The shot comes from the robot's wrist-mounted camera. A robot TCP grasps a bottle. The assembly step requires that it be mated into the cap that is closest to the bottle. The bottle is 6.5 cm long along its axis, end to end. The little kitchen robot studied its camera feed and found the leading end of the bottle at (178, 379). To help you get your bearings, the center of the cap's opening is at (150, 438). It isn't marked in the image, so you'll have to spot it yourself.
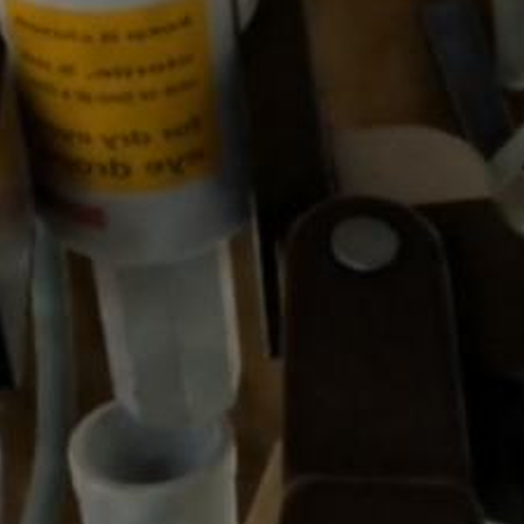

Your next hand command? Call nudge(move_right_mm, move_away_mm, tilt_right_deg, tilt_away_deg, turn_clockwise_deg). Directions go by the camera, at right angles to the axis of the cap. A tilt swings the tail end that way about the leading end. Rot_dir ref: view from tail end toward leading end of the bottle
nudge(-3.9, 0.2, 1, 15, 0)

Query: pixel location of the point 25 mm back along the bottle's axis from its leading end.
(156, 215)

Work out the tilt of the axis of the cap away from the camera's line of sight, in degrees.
54.9

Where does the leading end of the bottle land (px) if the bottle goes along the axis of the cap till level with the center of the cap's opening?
(184, 435)
